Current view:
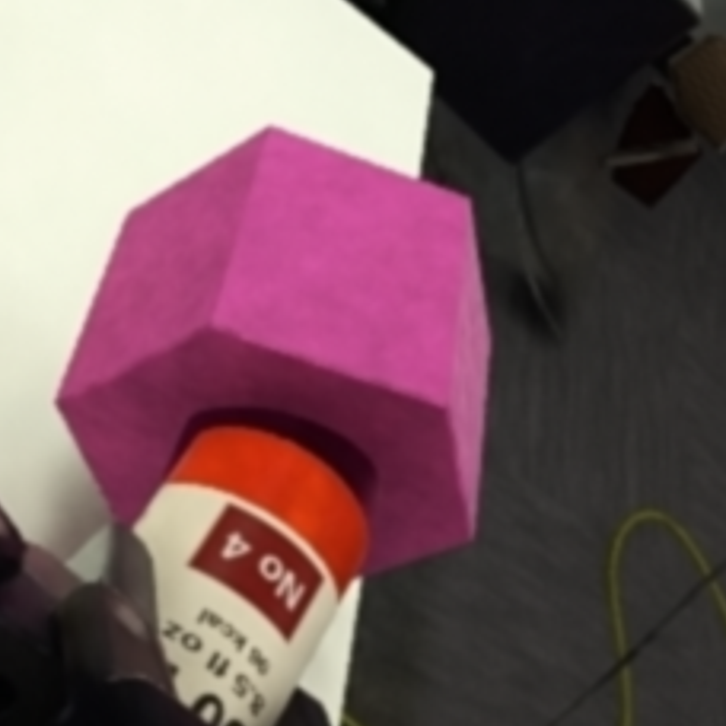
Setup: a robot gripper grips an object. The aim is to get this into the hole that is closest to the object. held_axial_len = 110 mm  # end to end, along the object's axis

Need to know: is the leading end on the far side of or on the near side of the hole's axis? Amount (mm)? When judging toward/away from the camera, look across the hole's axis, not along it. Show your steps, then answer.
Leading end at (276, 494), hole at (267, 478)
Gap along the axis ≈ 9.3 mm
Pushed straight in, it lands at (286, 446)
Its miss has a component of 35.2 px to the near side
Scale that way ≈ 3.58 px/mm
Offset = 35.2 / 3.58 = 9.8 mm
Final answer: Near side, 9.8 mm
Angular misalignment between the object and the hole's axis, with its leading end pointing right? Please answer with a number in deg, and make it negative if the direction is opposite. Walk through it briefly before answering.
Leading end at (276, 494)
30 mm back along its center line: (184, 643)
If it were straight, that would be at (239, 666)
The difference has a component of 58.5 px left
At about 7.24 px/mm, that's 58.5 / 7.24 = 8.1 mm
Its back end leans asin(8.1 / 30) = 16° that way, so its leading end points right
Final answer: 16
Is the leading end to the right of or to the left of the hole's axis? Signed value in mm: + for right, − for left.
1.9
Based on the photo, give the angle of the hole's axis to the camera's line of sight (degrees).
55°
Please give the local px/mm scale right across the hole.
6.1
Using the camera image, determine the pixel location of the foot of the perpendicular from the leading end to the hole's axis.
(257, 525)
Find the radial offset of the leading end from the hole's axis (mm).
10.0 mm
